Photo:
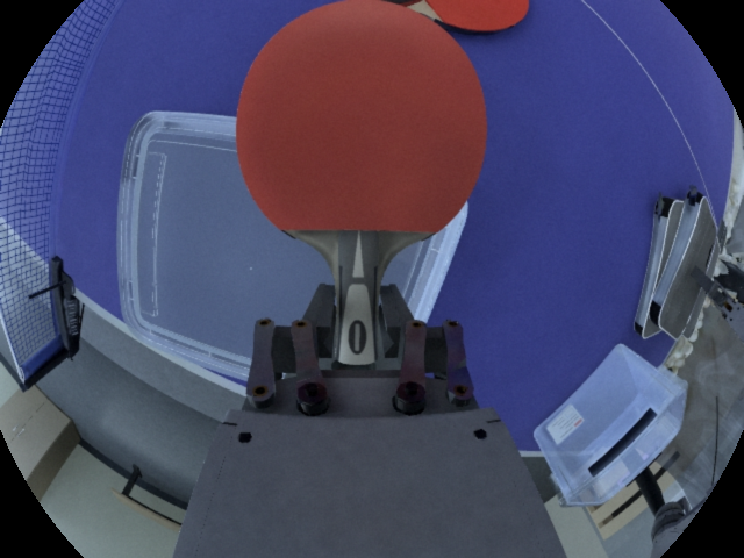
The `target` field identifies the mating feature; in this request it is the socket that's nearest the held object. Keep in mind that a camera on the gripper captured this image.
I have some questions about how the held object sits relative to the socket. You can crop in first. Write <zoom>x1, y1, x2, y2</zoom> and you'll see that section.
<zoom>260, 180, 460, 380</zoom>
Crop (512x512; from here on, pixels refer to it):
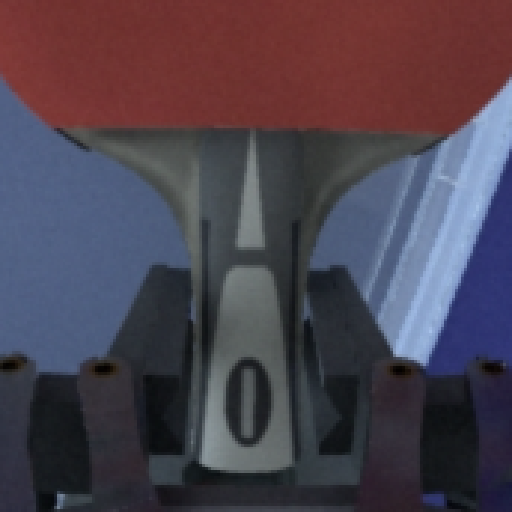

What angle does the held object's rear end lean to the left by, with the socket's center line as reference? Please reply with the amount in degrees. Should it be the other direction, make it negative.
0

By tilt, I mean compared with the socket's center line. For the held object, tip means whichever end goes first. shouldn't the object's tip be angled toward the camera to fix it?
yes

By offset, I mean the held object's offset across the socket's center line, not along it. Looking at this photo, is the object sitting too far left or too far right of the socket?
It's sitting too far right.

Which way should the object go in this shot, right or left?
It should go left.
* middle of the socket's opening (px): [239, 476]
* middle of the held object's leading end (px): [247, 449]
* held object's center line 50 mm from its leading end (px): [248, 305]
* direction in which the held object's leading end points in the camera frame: [-0.04, 0.92, 0.40]
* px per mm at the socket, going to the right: 3.2
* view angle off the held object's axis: 51 deg
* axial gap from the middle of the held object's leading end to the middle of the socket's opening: 9.5 mm
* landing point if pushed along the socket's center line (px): [247, 473]
